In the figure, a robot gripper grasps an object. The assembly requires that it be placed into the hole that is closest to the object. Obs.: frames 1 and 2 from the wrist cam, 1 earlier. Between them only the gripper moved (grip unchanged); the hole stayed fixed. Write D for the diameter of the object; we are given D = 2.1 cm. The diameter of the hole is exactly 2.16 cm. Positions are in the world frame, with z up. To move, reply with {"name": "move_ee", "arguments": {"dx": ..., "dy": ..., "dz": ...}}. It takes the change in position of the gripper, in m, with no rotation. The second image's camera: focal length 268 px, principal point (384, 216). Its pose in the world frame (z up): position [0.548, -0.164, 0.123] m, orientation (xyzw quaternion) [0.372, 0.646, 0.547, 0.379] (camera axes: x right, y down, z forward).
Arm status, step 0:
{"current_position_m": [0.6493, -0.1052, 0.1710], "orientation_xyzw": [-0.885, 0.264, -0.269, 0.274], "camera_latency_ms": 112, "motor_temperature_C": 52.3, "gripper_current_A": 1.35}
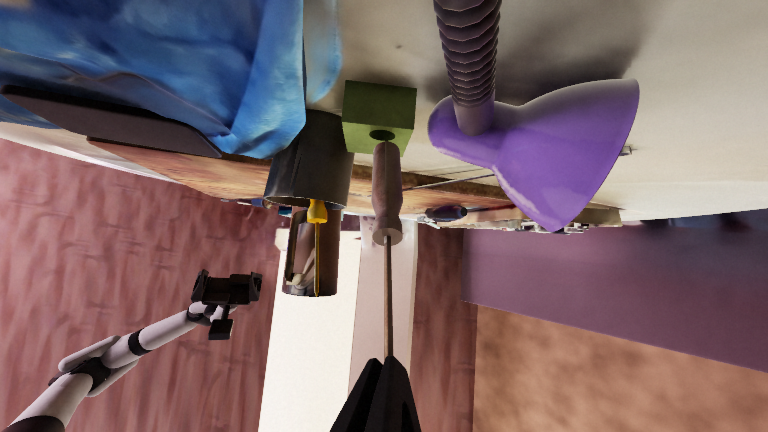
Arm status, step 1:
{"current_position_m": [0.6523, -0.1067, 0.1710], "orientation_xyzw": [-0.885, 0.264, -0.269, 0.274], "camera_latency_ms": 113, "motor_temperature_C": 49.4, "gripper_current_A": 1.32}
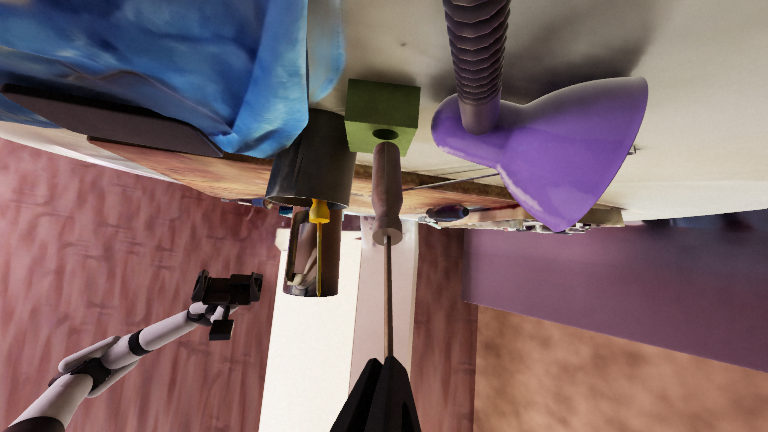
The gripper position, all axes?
[0.6523, -0.1067, 0.1710]
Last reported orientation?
[-0.885, 0.264, -0.269, 0.274]
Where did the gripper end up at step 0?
[0.6493, -0.1052, 0.1710]
